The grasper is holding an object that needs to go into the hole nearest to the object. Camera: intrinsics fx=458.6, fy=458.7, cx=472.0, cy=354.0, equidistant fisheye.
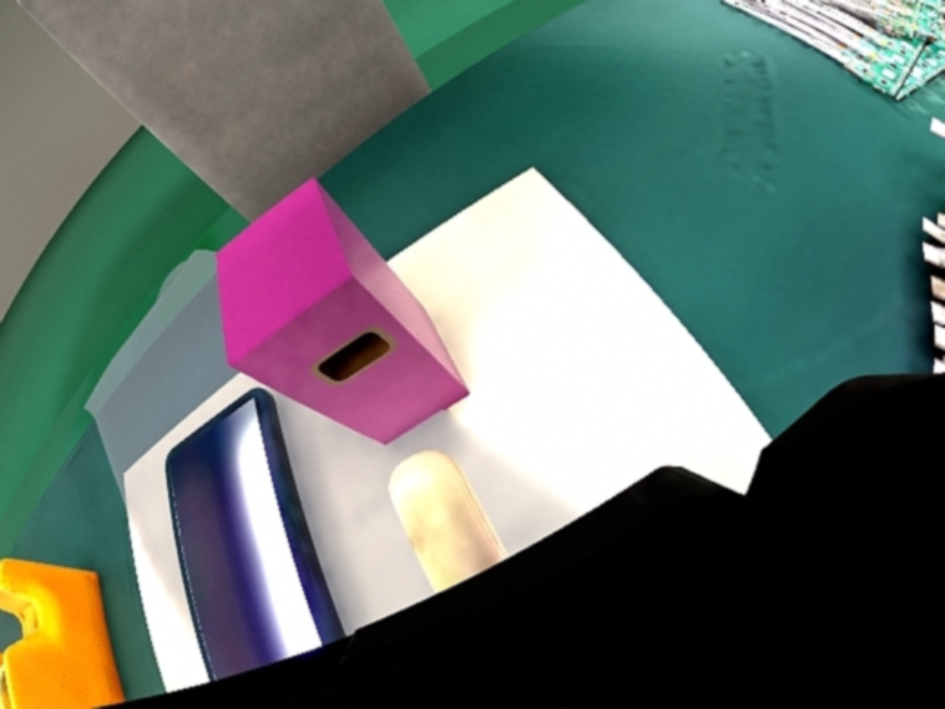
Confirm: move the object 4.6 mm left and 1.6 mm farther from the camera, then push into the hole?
No. Roll the object 5 degrees counterclockwise, as seen from its rear end. Then make that move, and slide it straight in.

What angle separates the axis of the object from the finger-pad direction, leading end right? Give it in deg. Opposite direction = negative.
0

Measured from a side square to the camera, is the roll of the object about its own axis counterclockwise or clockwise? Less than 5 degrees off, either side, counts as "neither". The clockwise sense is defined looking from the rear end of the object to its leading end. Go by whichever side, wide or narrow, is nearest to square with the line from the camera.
counterclockwise

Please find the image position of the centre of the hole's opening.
(354, 357)

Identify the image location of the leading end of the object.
(415, 459)

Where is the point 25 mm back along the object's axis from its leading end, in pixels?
(462, 556)

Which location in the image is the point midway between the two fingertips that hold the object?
(490, 604)

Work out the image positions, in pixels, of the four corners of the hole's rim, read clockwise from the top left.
(313, 368), (371, 328), (393, 348), (338, 384)

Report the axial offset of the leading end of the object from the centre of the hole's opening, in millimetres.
34.3 mm

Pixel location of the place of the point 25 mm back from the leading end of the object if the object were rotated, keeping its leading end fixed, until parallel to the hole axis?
(461, 556)

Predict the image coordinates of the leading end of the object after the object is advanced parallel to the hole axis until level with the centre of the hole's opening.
(368, 348)
